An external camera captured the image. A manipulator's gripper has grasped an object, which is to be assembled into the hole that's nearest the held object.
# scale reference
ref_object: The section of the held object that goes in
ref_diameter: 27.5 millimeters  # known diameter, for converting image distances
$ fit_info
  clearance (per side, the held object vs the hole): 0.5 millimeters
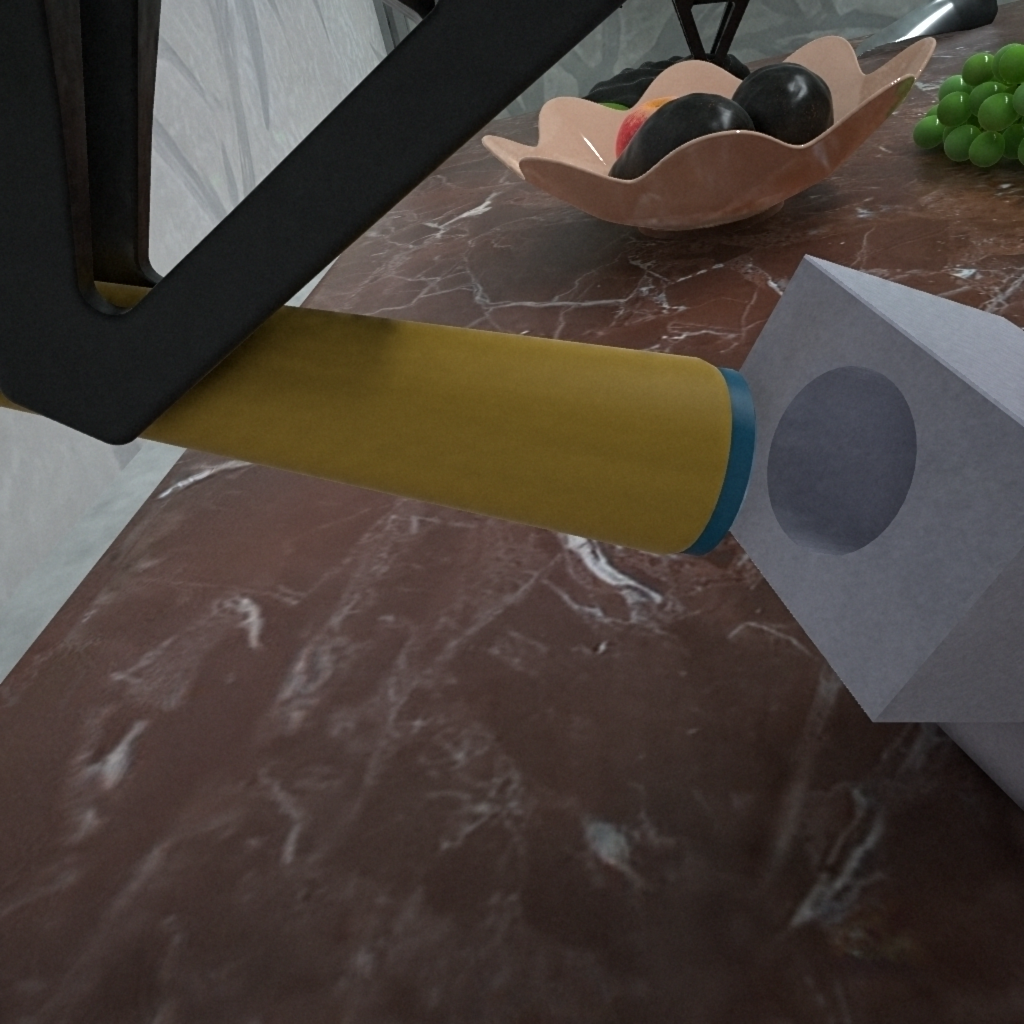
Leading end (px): [715, 463]
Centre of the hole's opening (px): [834, 461]
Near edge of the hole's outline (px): [913, 473]
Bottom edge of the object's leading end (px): [697, 555]
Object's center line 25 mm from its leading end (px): [544, 433]
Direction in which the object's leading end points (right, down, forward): [0.97, 0.15, 0.20]
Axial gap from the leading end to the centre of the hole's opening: 21.5 mm
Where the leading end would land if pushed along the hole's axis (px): [827, 482]

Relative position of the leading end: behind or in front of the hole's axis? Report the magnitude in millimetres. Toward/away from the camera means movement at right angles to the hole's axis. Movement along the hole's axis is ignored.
0.6 mm behind

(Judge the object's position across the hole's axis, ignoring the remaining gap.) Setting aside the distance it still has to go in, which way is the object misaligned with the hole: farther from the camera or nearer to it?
Farther

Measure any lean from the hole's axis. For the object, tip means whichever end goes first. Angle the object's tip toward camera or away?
away

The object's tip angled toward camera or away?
toward

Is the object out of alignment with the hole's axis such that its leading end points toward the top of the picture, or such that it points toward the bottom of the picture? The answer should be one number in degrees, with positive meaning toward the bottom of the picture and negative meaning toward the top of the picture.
0

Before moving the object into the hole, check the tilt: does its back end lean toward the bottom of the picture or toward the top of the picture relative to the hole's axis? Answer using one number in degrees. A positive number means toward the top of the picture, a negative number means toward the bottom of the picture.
0

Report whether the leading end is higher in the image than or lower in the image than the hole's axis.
Lower

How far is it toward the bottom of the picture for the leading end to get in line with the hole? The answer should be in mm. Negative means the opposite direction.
-3.4
